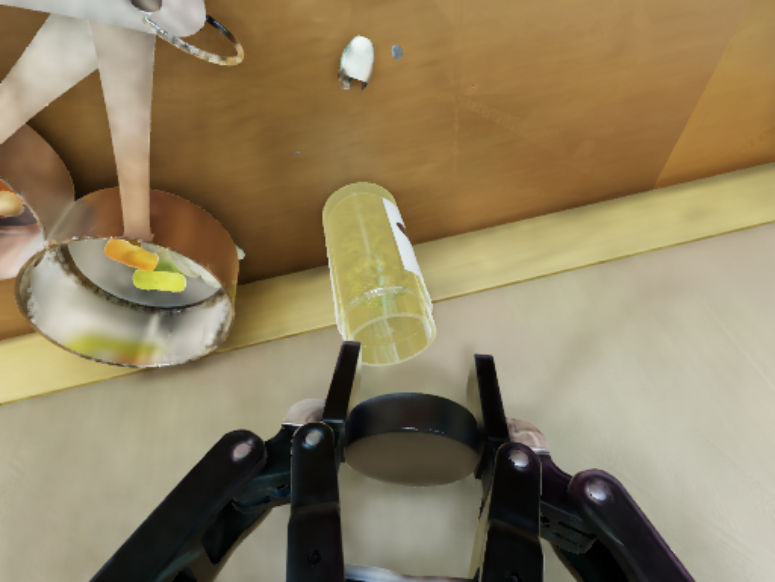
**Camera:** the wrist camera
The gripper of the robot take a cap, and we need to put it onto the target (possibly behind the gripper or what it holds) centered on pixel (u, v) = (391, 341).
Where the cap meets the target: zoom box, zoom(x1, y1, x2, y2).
zoom(310, 290, 560, 540)
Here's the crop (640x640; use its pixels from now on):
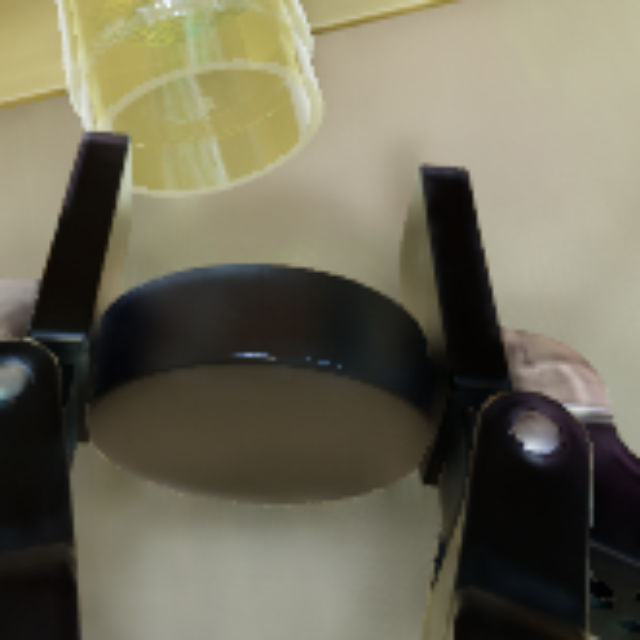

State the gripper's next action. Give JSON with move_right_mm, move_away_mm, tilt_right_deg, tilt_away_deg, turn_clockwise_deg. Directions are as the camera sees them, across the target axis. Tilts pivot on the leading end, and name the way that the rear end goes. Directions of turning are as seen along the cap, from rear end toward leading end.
{"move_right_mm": 0.2, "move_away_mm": 2.8, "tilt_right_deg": 14, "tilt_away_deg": 8, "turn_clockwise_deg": 0}

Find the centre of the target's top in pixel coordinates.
(207, 134)

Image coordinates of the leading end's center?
(259, 350)

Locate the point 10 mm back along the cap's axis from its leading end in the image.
(258, 426)

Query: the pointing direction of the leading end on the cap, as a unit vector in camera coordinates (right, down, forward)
[0.06, -0.69, 0.72]

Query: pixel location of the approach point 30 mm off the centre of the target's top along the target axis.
(251, 312)

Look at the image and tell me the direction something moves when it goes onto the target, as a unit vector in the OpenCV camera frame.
[-0.20, -0.75, 0.63]

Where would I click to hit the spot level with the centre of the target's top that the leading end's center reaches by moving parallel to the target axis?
(204, 125)

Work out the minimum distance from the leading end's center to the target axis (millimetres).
2.8
